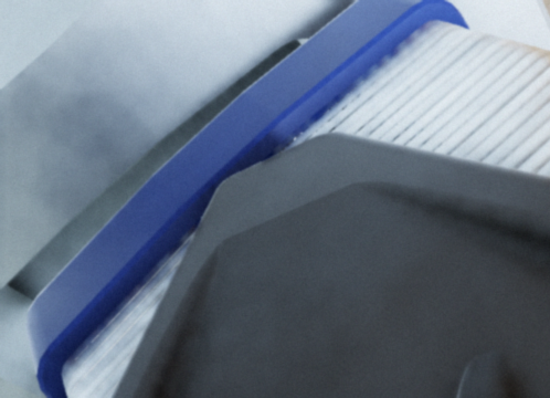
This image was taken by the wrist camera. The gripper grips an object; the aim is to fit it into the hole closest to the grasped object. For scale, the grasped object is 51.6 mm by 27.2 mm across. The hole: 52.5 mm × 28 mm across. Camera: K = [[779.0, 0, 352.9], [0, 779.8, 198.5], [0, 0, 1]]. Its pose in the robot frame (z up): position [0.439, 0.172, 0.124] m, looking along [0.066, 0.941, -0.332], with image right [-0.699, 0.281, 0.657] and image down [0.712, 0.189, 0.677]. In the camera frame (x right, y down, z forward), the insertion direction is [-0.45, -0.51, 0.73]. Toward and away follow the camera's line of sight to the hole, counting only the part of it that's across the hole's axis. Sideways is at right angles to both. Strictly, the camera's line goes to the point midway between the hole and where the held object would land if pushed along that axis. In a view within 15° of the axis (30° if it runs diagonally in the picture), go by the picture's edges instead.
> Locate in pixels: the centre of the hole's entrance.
(198, 246)

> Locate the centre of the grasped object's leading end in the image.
(271, 213)

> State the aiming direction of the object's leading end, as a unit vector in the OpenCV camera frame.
[-0.46, -0.34, 0.82]

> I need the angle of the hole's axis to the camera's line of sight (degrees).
39 deg

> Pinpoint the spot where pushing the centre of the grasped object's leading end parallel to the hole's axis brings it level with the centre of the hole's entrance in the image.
(249, 181)

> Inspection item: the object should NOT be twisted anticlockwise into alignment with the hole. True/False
False

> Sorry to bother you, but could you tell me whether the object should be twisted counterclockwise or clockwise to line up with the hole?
Counterclockwise

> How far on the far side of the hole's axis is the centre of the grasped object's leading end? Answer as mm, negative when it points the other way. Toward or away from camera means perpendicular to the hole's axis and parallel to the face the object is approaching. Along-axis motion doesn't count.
-4.3

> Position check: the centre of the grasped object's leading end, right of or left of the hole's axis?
Right

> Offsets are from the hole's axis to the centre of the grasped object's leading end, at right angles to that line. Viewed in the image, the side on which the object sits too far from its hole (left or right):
Right

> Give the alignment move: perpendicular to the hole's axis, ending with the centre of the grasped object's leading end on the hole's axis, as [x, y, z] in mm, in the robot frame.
[9.9, 1.1, 0.6]

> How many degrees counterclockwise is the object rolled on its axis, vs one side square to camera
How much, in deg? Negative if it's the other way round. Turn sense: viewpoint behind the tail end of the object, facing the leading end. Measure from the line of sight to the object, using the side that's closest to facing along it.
-3

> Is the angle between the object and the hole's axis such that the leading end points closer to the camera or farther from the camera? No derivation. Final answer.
Farther

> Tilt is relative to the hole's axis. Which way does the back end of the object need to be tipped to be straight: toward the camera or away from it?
The back end needs to be tipped away from the camera.

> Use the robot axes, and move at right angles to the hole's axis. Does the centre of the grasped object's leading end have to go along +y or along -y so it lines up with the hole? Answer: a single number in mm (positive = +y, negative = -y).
1.1

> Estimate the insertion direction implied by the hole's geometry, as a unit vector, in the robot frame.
[0.00, 0.47, -0.88]

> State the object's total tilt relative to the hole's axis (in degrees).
11 deg
